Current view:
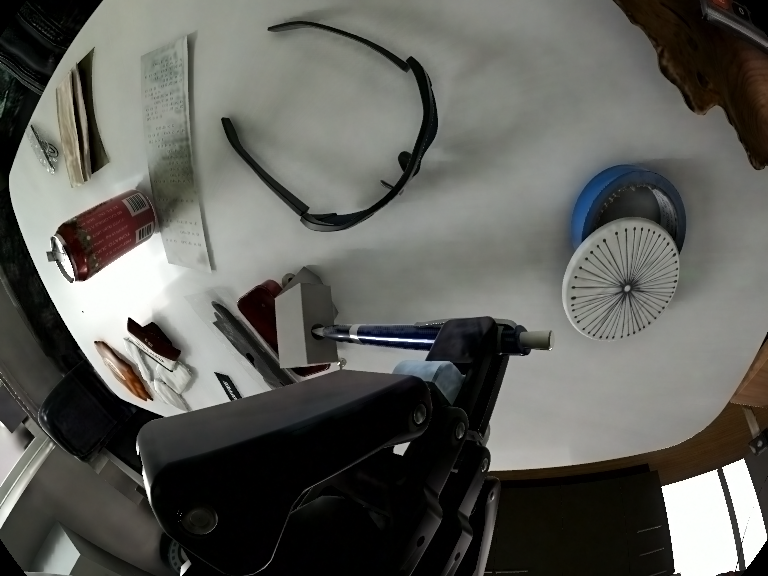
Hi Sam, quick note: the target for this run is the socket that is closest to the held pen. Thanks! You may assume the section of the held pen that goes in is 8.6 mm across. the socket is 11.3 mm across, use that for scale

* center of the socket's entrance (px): (318, 331)
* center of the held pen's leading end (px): (313, 331)
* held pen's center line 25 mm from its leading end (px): (335, 332)
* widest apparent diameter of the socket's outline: 17 px
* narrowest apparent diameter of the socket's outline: 15 px
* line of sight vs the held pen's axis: 30.9°
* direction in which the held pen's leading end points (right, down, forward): [-0.69, 0.07, 0.72]
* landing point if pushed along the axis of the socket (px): (311, 331)
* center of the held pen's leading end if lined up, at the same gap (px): (320, 331)
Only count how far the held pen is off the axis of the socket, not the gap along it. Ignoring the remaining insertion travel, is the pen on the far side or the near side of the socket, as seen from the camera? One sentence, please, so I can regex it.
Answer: It is on the near side.
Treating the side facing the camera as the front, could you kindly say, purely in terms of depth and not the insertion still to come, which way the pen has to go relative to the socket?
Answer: Toward the back
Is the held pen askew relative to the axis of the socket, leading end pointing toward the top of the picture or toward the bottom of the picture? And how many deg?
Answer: 11.1° up
